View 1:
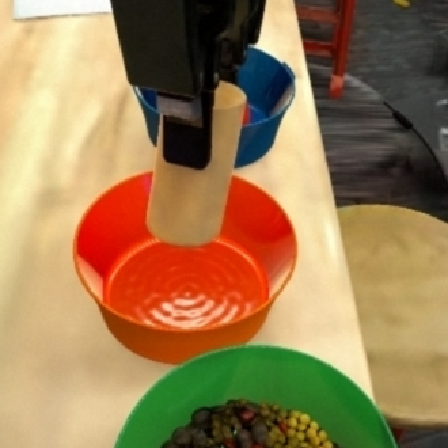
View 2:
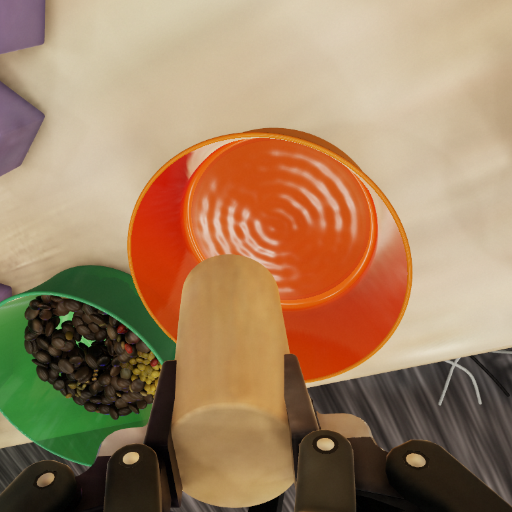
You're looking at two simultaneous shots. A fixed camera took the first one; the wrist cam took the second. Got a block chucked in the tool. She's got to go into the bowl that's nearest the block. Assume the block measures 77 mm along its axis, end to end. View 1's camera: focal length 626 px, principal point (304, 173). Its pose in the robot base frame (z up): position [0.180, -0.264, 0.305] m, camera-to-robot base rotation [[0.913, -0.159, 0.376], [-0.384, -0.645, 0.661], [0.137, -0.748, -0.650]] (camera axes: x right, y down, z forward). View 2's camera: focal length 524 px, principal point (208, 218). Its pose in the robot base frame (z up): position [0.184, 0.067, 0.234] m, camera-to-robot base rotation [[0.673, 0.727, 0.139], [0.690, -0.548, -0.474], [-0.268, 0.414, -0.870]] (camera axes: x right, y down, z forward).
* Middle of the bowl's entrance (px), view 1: (189, 238)
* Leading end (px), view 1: (183, 225)
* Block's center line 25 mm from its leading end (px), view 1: (189, 185)
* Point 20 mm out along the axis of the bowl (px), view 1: (190, 213)
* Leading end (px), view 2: (230, 295)
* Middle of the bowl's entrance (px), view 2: (260, 272)
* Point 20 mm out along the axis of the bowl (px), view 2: (250, 298)
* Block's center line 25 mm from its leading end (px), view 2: (229, 335)
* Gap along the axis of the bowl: 1.9 cm
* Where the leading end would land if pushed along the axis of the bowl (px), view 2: (240, 271)
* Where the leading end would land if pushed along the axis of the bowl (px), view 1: (183, 249)

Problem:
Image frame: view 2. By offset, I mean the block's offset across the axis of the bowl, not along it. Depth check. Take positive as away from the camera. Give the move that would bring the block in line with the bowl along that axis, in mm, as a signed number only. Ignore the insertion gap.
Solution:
-3

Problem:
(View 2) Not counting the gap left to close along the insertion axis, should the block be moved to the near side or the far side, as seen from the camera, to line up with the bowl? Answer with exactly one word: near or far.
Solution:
near

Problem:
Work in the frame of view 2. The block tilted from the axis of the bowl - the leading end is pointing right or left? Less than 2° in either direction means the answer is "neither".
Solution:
Left

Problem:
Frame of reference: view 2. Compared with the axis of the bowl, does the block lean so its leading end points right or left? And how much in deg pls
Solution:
12° left

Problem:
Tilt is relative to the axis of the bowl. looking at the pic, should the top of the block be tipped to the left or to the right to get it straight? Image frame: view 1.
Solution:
left
